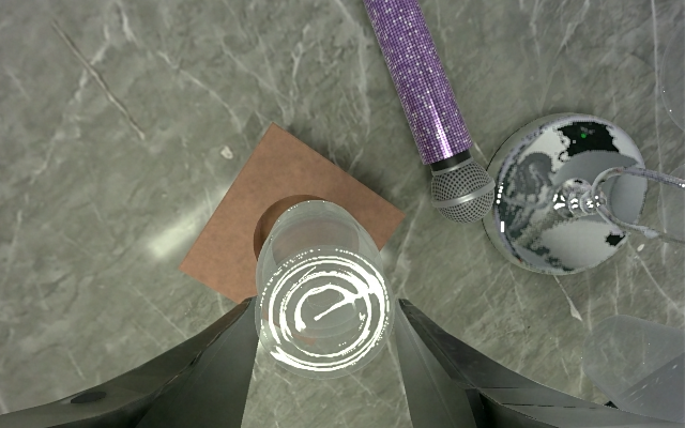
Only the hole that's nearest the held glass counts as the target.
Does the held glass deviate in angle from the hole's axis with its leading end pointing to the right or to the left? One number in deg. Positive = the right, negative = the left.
-2
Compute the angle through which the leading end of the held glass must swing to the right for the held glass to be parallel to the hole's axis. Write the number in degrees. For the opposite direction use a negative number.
2
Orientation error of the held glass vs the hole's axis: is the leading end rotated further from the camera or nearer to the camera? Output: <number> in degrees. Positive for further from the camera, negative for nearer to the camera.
2
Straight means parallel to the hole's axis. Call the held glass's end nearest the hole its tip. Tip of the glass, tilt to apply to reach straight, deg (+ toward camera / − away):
2°
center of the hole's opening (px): [303, 243]
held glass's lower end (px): [316, 246]
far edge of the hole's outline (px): [300, 290]
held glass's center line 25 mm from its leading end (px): [317, 255]
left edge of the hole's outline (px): [253, 240]
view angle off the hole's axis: 15 degrees
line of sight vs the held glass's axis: 14 degrees
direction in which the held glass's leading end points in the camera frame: [-0.11, -0.14, 0.98]
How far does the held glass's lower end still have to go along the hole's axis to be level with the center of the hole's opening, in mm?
Can't tell exactly from this far: roughly 0 to 7 mm. A closer look would settle it.
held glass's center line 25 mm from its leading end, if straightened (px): [316, 256]
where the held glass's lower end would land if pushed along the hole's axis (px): [316, 245]
